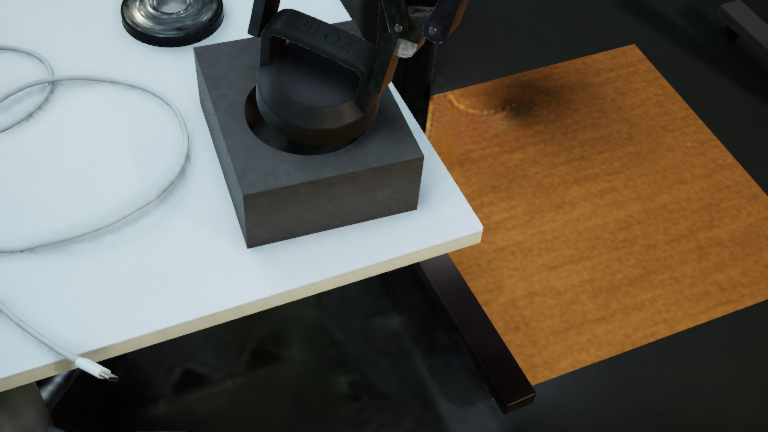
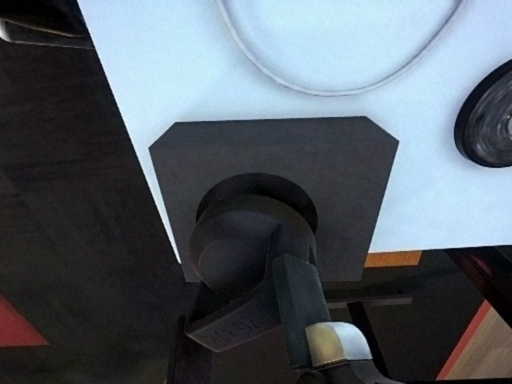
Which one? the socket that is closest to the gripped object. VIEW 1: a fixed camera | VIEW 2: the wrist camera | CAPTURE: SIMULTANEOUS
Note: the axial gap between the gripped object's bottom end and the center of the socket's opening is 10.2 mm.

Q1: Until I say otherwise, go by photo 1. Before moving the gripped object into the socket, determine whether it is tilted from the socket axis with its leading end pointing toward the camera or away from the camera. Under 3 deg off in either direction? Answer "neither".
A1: away
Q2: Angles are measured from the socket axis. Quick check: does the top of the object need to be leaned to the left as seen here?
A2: Yes.
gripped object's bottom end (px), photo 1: (317, 97)
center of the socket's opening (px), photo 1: (308, 109)
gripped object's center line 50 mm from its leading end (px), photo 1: (323, 40)
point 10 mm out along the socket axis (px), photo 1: (308, 97)
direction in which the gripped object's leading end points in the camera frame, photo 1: [-0.12, 0.54, 0.84]
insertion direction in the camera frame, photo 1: [-0.06, 0.64, 0.77]
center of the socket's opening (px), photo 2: (256, 226)
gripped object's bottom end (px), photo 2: (254, 243)
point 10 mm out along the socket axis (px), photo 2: (256, 236)
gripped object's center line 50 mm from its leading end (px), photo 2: (236, 319)
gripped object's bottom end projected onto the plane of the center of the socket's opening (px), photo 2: (254, 233)
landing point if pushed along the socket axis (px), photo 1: (317, 109)
